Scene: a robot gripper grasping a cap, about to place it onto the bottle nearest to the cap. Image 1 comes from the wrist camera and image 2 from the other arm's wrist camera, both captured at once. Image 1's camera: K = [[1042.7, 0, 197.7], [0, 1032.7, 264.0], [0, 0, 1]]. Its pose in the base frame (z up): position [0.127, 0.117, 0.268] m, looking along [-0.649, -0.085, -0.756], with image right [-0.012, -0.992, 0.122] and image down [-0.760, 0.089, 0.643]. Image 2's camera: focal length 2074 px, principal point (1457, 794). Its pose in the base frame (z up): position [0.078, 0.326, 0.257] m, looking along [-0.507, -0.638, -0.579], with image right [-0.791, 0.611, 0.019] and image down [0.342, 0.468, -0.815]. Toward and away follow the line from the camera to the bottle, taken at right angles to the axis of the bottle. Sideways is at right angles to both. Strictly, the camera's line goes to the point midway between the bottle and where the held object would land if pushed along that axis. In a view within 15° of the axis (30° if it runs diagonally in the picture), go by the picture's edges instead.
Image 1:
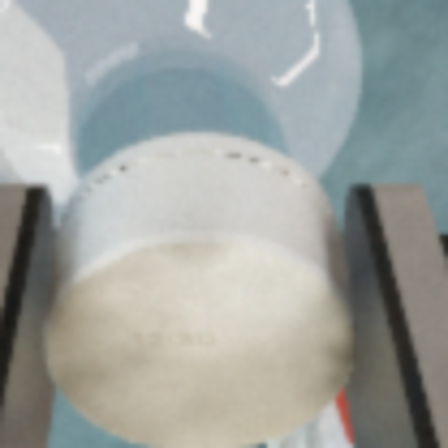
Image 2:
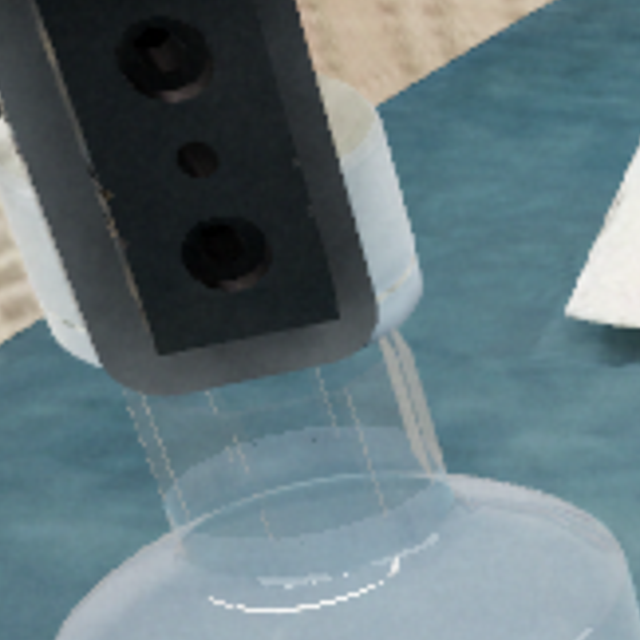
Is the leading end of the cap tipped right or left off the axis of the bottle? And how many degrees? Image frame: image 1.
right, 7°

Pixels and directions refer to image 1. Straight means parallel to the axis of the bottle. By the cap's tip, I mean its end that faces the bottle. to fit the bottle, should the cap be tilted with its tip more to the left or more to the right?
left
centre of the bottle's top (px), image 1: (189, 217)
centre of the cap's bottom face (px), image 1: (198, 247)
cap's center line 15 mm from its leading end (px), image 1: (199, 342)
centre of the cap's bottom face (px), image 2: (241, 301)
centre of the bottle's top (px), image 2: (264, 360)
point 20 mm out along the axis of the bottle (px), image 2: (195, 155)
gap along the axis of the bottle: 5.9 mm
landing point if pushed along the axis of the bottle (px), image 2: (261, 359)
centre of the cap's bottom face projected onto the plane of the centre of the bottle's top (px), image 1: (192, 215)
